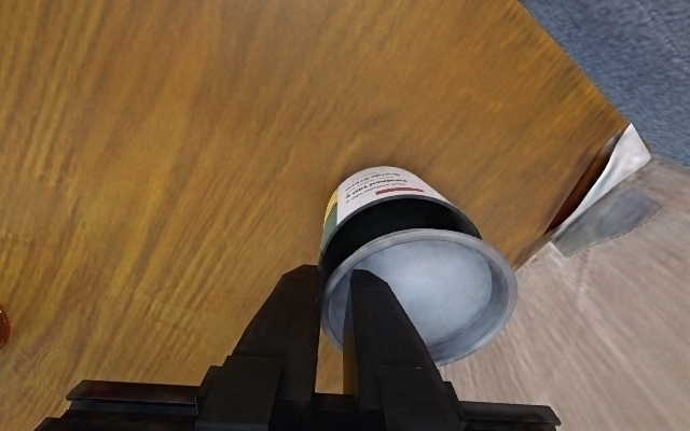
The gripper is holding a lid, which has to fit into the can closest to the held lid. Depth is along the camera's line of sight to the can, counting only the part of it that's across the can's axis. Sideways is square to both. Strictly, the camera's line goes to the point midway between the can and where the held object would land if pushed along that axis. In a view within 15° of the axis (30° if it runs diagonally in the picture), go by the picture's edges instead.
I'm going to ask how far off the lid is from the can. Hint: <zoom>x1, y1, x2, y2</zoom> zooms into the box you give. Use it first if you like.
<zoom>270, 160, 540, 430</zoom>
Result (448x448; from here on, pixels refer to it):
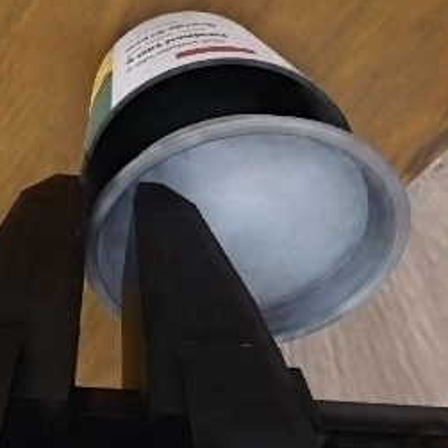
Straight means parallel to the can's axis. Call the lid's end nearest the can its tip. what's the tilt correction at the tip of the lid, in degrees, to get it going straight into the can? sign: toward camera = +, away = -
-7°
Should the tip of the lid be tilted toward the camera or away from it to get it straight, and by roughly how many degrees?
Away from the camera, 7°
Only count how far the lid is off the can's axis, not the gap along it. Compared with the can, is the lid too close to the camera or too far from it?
Too far
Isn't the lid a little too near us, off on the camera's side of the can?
No
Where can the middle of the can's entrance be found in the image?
[218, 191]
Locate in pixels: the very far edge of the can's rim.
[255, 285]
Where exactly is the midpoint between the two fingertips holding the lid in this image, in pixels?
[106, 230]
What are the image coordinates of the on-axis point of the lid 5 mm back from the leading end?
[239, 243]
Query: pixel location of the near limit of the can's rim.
[172, 74]
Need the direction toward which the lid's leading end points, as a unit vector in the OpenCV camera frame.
[-0.02, -0.48, 0.88]
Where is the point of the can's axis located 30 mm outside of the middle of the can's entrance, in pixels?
[257, 292]
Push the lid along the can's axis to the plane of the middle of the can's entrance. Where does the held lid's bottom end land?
[226, 208]
